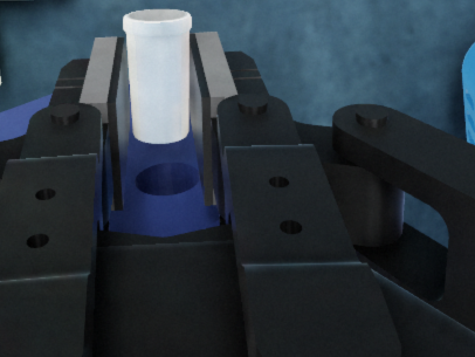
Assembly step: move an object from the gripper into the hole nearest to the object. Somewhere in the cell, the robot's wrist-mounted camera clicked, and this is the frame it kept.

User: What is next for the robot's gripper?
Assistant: Swing the object's back end 4 deg left and 4 deg closer to the camera, pivoting on its leading end. Shift the object 0.002 m farther from the camera. Then slide it straight in.
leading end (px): (161, 134)
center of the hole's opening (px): (167, 178)
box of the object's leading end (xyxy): [133, 124, 188, 145]
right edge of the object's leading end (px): (188, 133)
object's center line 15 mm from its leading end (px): (158, 70)
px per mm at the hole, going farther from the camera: 2.1

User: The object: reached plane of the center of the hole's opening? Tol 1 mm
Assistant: no
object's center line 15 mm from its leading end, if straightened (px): (154, 71)
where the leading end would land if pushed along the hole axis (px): (166, 182)
